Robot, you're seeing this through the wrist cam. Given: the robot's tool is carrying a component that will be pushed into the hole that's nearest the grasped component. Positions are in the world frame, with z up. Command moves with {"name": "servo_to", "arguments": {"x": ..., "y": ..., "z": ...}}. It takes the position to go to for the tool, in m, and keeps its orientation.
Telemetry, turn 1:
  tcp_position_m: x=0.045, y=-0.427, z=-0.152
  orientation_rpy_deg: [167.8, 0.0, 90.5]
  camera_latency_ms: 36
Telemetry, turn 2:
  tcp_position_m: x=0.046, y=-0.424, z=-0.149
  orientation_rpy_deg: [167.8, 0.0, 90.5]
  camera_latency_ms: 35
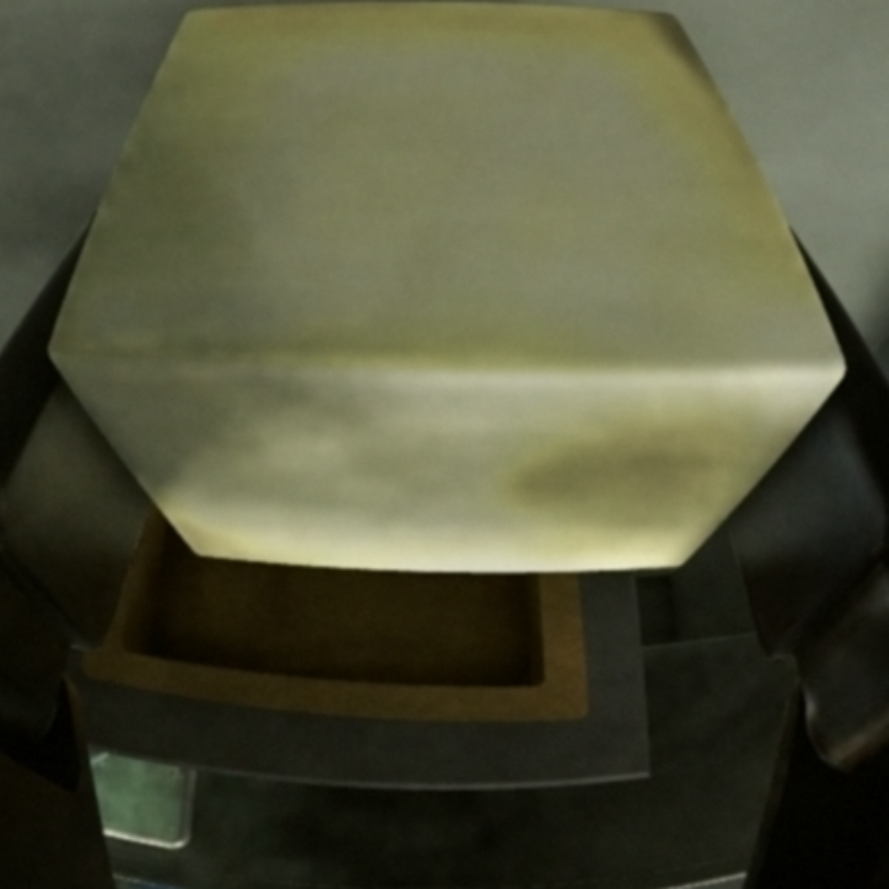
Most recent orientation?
[167.8, 0.0, 90.5]
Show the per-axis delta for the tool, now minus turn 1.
x=0.001, y=0.003, z=0.003
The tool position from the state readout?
x=0.046, y=-0.424, z=-0.149
